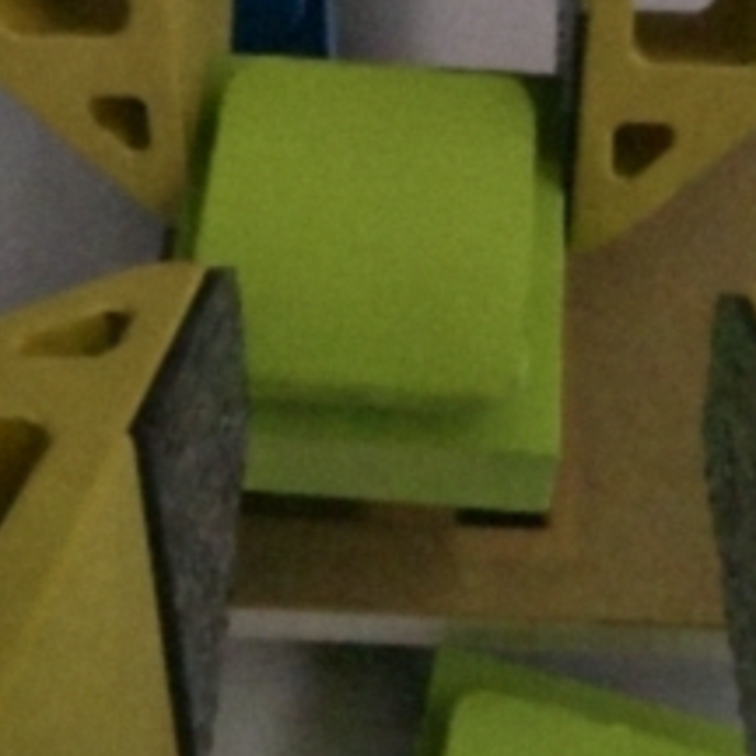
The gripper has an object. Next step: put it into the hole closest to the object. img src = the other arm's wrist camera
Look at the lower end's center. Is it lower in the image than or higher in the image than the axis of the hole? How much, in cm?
0.0 cm
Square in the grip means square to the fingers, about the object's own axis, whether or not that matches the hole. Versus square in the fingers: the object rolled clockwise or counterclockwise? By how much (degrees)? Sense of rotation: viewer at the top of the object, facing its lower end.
clockwise, 1°
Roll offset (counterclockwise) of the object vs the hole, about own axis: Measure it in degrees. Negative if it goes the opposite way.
-2
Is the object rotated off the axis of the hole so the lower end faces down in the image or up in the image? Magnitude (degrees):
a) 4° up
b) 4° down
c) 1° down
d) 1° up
b
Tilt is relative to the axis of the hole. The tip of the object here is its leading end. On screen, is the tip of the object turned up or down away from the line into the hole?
down
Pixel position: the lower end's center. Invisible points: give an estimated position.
(378, 313)
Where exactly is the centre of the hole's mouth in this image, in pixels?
(384, 339)
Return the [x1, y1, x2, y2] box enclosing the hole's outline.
[200, 173, 551, 530]
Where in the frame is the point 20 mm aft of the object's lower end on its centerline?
(368, 232)
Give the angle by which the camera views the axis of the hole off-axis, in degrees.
13°
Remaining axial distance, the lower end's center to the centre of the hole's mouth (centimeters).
Hard to tell when looking along the axis: roughly 0.6 to 2.2 cm. A side view would settle it.
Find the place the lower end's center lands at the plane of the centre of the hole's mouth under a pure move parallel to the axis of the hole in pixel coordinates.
(383, 339)
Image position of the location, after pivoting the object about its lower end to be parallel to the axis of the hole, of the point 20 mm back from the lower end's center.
(368, 249)
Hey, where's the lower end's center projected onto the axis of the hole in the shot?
(380, 313)
